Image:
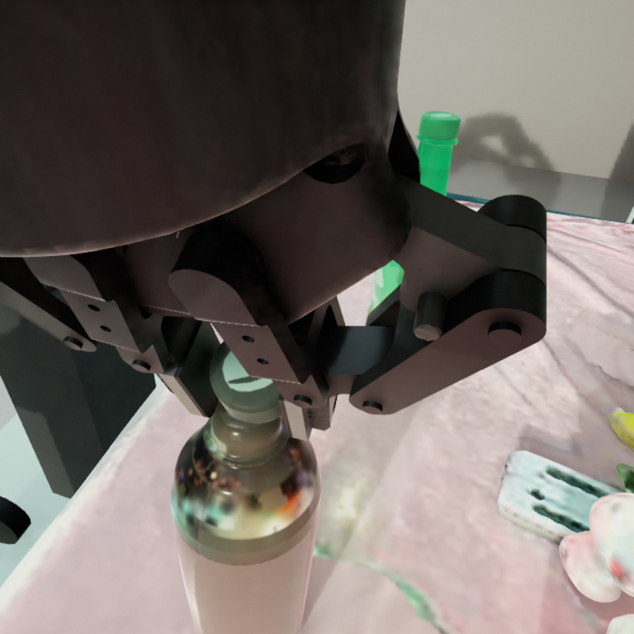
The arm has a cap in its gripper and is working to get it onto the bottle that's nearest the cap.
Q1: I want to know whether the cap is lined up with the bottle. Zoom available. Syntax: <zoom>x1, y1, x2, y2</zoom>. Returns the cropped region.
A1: <zoom>190, 340, 320, 470</zoom>
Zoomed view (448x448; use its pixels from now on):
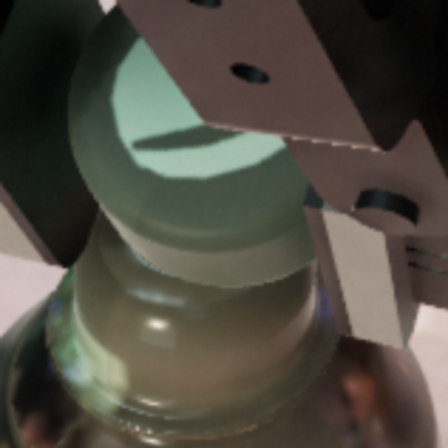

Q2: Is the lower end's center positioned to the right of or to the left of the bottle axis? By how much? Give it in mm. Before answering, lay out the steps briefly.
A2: Lower end at [238, 148], bottle at [194, 226]
Gap along the axis ≈ 13.4 mm
Pushed straight on, it lands at [239, 239]
Its miss has a component of 44.7 px right
Scale that way ≈ 9.45 px/mm
Offset = 44.7 / 9.45 = 4.7 mm
Answer: right, 4.7 mm

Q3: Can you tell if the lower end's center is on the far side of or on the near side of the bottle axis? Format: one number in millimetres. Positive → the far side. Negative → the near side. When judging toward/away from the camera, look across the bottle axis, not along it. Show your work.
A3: Lower end at [238, 148], bottle at [194, 226]
Gap along the axis ≈ 13.4 mm
Pushed straight on, it lands at [239, 239]
Its miss has a component of 14.7 px to the near side
Scale that way ≈ 7.04 px/mm
Offset = 14.7 / 7.04 = 2.1 mm
Answer: -2.1

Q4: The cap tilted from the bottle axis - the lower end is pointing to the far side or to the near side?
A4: far side

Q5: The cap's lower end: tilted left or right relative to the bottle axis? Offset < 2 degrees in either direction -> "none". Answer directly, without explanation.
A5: right

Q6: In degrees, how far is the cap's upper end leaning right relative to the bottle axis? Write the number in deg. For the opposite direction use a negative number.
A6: -10

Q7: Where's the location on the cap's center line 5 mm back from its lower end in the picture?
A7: [230, 130]

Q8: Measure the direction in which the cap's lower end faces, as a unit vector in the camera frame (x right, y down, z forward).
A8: [0.07, 0.47, 0.88]

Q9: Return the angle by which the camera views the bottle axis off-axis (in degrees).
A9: 43 degrees

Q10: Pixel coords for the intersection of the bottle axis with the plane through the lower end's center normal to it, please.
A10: [191, 135]
